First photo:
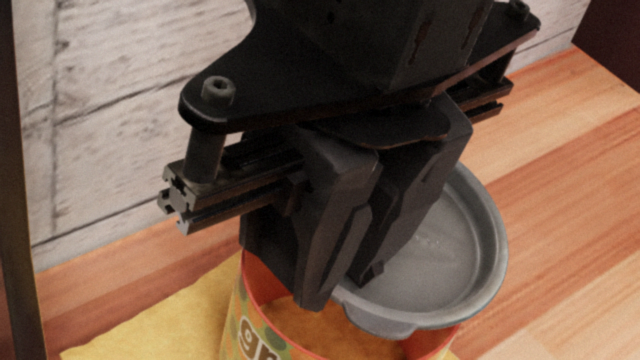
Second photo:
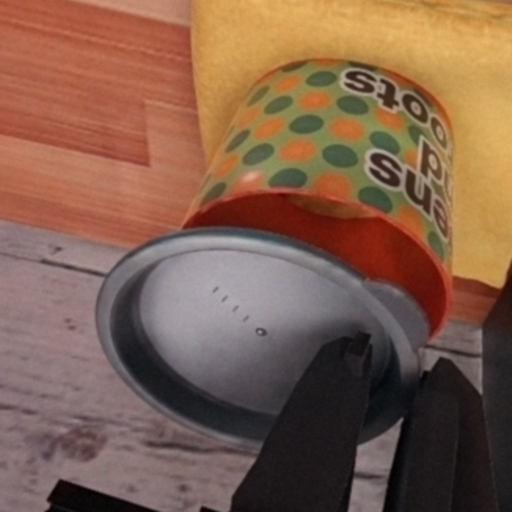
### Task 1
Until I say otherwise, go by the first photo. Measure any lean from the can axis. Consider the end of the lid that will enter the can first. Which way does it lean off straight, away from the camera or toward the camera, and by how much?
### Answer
Away from the camera, 3°

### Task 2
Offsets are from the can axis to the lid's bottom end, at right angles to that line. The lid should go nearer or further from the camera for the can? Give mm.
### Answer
Nearer, 6 mm.

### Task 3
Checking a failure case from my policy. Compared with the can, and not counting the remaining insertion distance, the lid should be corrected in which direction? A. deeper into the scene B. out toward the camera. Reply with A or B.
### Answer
B

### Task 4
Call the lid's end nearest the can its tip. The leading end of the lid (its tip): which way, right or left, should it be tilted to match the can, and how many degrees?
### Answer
Right, 7°

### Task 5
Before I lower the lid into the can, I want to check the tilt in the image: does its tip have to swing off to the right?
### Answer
Yes

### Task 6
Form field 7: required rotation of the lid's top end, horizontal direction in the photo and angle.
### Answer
Left, 7°

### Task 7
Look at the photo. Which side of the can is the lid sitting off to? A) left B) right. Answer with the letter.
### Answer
B

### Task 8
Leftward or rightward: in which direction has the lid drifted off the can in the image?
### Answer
Rightward
